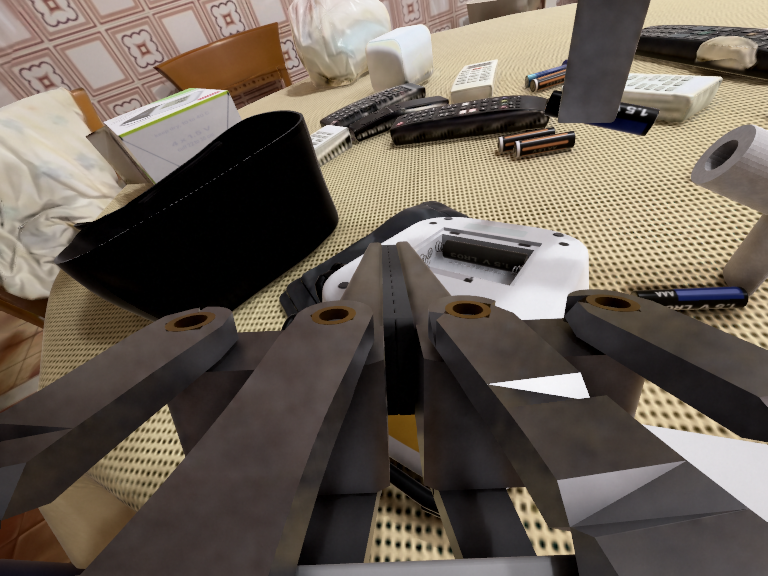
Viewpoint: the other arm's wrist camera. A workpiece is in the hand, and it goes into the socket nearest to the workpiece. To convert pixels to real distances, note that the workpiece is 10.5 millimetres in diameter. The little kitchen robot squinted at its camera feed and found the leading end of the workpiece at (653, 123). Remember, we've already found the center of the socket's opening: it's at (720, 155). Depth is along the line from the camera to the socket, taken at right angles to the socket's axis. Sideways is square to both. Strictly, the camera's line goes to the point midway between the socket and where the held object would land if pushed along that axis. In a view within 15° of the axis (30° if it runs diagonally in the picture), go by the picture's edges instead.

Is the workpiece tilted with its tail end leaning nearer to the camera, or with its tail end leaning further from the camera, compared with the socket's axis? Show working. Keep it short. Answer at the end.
If it were straight, the workpiece would be seen about 71° from end-on
It's seen about 85° from end-on
Its tail end leans 85 - 71 = 14° further from the camera, so its leading end points nearer to the camera
Answer: further
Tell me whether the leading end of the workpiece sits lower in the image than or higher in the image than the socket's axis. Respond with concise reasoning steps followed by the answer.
Leading end at (653, 123), socket at (720, 155)
Gap along the axis ≈ 29.5 mm
Pushed straight in, it lands at (720, 151)
Its miss has a component of 3.5 px toward the top of the picture
Scale that way ≈ 3.34 px/mm
Offset = 3.5 / 3.34 = 1.0 mm
Answer: higher
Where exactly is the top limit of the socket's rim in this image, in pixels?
(736, 139)
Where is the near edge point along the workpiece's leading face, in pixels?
(653, 124)
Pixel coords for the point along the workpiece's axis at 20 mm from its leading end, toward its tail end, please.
(602, 113)
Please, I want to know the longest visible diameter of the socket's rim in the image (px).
43
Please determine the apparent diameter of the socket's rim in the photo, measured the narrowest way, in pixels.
15
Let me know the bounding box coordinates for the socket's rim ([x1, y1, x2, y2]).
[704, 139, 738, 170]
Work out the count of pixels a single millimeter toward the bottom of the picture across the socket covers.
3.3
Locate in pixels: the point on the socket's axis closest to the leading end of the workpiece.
(652, 126)
